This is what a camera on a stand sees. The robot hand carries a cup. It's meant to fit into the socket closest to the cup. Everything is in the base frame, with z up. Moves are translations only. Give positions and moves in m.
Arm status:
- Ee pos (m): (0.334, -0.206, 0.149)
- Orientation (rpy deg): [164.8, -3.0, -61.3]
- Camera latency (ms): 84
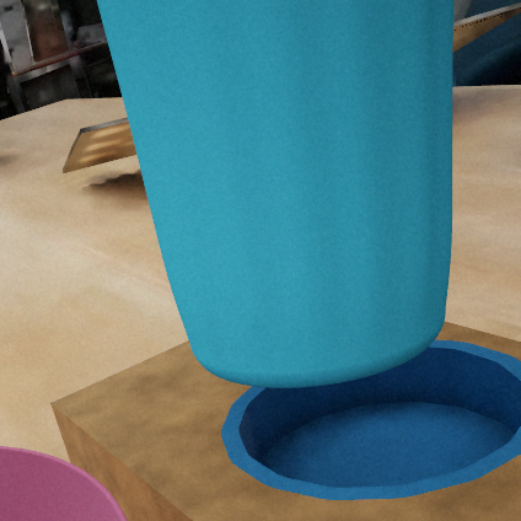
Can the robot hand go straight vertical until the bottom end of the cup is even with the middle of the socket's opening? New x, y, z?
(0.334, -0.206, 0.137)
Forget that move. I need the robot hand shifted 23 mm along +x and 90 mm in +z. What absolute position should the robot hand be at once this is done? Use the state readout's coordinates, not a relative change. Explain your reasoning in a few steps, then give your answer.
Now at (0.334, -0.206, 0.149)
Move by (0.023, 0.000, 0.090)
x: 0.334 + 0.023 = 0.357
y: -0.206 + 0.000 = -0.206
z: 0.149 + 0.090 = 0.239
Final answer: (0.357, -0.206, 0.239)
